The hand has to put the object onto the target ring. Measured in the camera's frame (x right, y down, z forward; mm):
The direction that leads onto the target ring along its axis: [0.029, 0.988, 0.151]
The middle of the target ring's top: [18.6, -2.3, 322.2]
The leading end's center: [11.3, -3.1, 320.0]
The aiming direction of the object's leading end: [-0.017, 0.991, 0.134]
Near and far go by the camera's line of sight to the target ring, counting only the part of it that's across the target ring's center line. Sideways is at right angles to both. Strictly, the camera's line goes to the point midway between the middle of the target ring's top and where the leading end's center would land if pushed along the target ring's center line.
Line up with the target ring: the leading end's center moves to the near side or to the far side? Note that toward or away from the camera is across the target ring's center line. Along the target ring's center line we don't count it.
far side
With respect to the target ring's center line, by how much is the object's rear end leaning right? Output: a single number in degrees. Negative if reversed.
3
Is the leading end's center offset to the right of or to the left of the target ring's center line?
left
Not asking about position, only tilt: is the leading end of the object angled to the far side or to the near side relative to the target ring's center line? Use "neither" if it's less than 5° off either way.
neither
